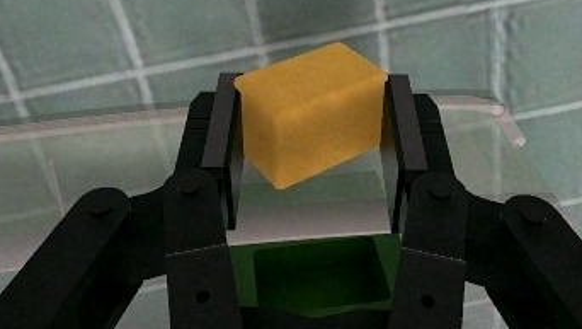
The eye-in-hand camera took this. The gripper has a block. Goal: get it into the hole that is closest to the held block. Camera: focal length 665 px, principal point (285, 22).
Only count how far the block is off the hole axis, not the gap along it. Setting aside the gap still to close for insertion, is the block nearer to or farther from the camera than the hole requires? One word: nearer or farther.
farther
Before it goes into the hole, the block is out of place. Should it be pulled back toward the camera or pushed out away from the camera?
Pulled back
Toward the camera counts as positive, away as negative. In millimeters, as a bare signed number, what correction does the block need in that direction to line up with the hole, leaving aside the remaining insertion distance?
13.0
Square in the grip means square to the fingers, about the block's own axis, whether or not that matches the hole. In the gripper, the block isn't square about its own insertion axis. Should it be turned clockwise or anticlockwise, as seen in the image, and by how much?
clockwise, 35°
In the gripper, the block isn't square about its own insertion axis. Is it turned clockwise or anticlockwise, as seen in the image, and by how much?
anticlockwise, 35°
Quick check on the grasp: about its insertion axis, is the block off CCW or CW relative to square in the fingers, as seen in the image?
CCW
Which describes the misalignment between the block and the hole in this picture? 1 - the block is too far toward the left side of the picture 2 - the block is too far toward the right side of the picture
1
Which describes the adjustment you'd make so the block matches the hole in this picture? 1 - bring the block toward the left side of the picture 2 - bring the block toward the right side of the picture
2
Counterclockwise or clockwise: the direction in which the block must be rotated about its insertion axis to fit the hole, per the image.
clockwise
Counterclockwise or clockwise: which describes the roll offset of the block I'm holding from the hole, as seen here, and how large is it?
Counterclockwise, 26°.
